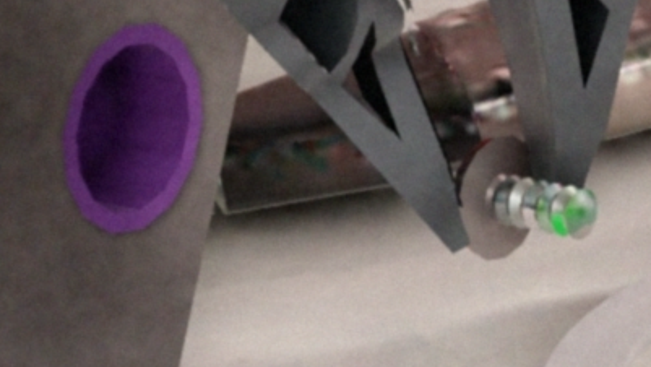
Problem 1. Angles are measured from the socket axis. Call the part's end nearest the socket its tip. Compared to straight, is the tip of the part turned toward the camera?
No
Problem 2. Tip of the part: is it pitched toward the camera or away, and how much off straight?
Away, 3°
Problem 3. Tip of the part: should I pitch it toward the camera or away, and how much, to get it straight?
Toward, 3°
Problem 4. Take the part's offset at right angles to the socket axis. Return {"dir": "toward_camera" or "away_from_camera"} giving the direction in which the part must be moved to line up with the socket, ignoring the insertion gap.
{"dir": "toward_camera"}
